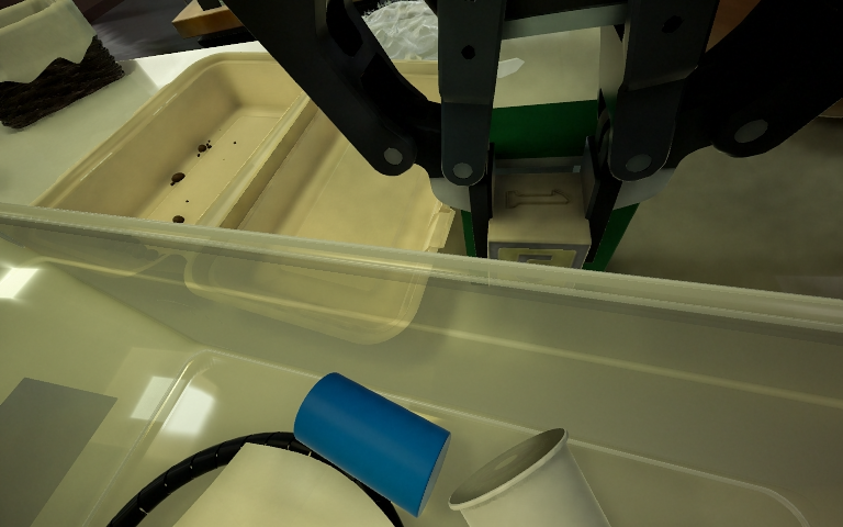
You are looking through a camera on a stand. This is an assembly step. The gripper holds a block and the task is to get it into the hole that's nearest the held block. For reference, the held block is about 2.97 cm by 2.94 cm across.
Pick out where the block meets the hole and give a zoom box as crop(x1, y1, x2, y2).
crop(430, 100, 610, 280)
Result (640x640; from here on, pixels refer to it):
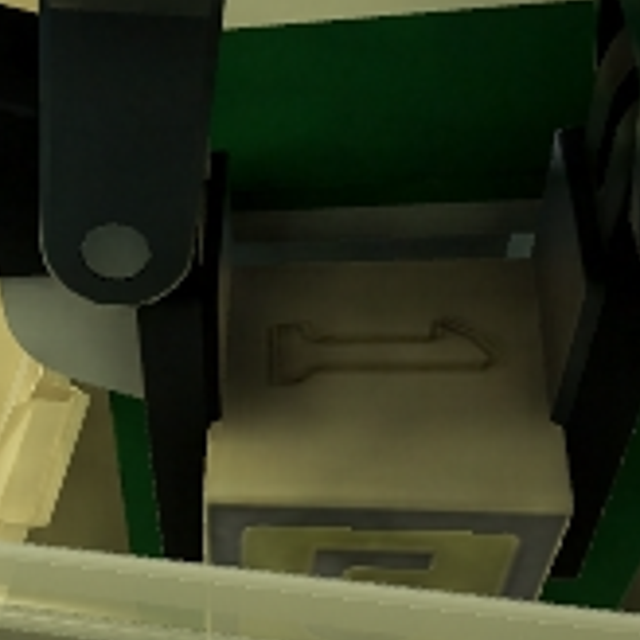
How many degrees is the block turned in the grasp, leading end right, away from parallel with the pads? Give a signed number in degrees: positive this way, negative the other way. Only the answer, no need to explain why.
+0.2
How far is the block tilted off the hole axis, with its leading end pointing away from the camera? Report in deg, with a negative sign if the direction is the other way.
+0.6
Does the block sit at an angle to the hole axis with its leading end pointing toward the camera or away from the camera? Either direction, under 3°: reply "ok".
ok
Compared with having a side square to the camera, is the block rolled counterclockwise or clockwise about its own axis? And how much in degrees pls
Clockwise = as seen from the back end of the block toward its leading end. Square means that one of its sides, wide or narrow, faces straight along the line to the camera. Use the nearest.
clockwise, 5.6°
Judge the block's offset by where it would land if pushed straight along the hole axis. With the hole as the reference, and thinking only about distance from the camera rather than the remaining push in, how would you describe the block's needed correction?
Further from the camera
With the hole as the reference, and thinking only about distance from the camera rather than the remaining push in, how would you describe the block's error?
Closer to the camera than the target
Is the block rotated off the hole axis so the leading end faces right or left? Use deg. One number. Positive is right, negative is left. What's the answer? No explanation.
+0.3
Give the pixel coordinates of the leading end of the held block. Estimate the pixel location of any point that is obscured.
(362, 365)
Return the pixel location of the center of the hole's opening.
(364, 355)
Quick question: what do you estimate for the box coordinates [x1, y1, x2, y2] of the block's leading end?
[222, 252, 543, 456]
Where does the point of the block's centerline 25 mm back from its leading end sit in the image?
(364, 556)
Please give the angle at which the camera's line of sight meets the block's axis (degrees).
46.2°
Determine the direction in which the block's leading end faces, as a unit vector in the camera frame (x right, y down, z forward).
[0.18, -0.83, 0.53]
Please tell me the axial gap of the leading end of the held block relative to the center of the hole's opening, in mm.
3 mm
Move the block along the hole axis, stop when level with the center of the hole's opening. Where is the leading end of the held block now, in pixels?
(362, 344)
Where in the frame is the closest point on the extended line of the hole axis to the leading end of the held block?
(364, 376)
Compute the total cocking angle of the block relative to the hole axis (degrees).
0.7°
